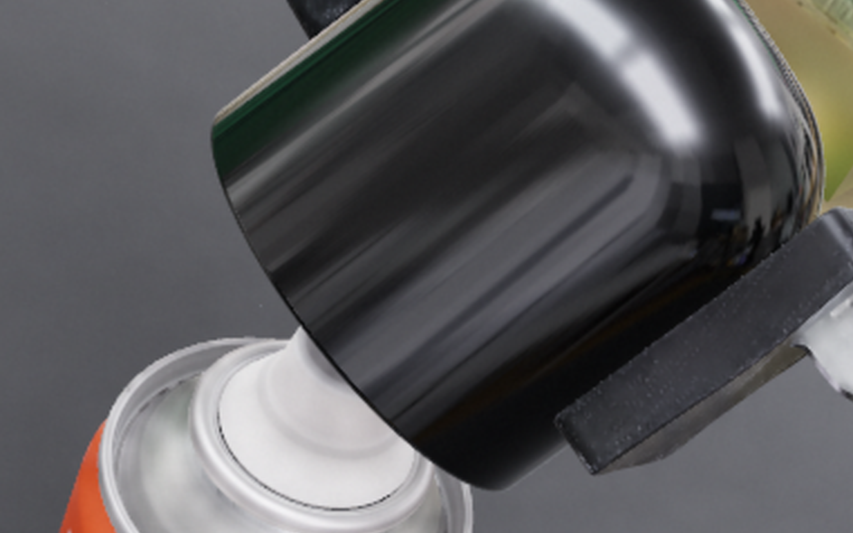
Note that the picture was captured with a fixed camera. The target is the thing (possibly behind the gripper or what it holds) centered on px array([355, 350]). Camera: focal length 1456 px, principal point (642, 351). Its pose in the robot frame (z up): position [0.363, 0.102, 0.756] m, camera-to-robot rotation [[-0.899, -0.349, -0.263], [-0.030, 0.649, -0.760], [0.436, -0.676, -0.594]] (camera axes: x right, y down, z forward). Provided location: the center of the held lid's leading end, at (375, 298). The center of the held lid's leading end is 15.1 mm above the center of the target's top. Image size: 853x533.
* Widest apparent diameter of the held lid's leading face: 476 px
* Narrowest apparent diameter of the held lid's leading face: 133 px
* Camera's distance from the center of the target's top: 18.3 cm
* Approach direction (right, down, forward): [-0.44, 0.68, 0.59]
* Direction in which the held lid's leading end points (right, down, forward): [-0.81, 0.57, 0.16]
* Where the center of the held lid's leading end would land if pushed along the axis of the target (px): (334, 386)
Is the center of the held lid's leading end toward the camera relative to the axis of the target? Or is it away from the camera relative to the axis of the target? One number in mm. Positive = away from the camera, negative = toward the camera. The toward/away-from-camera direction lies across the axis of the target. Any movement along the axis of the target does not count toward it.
-7.4
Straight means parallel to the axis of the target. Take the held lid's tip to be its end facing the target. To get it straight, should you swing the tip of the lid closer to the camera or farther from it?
farther
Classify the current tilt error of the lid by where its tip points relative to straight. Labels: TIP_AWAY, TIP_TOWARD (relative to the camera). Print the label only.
TIP_TOWARD
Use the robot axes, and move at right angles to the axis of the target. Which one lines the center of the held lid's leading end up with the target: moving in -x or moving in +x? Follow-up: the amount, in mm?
-x, 1.4 mm
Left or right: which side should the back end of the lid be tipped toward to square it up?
Left
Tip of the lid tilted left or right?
Left
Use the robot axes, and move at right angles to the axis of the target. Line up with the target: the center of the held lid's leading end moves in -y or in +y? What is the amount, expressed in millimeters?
-y, 7.3 mm
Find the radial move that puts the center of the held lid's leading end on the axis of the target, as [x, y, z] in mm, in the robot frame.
[-1.4, -7.3, 0.0]
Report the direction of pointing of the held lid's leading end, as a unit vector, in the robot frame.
[0.48, 0.28, -0.83]
